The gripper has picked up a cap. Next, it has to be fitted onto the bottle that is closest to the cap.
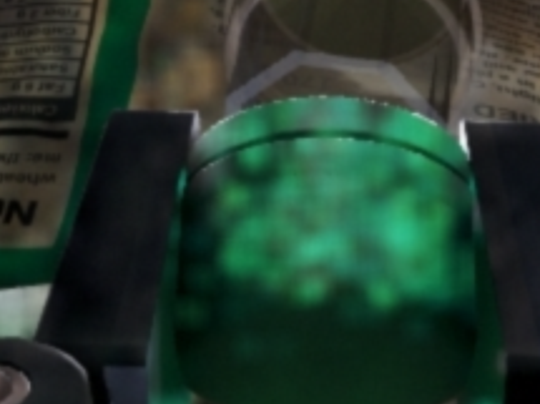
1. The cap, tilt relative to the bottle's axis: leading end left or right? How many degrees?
Left, 7°
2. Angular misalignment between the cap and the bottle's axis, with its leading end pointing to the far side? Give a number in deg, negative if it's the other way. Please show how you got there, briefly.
If it were straight, the cap would be seen about 39° from end-on
It's seen about 57° from end-on
Its rear end leans 57 - 39 = 18° to the far side, so its leading end points to the near side
Answer: -18
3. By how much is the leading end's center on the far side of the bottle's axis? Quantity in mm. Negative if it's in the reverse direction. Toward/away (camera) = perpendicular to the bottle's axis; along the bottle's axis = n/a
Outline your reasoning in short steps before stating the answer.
Leading end at (328, 184), bottle at (333, 148)
Gap along the axis ≈ 5.1 mm
Pushed straight on, it lands at (334, 148)
Its miss has a component of 0.0 px to the far side
Scale that way ≈ 8.95 px/mm
Offset = 0.0 / 8.95 = 0.0 mm
Answer: 0.0
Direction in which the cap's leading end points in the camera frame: [0.01, -0.85, 0.52]
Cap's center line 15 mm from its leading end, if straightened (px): (308, 306)
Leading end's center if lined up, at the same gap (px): (327, 184)
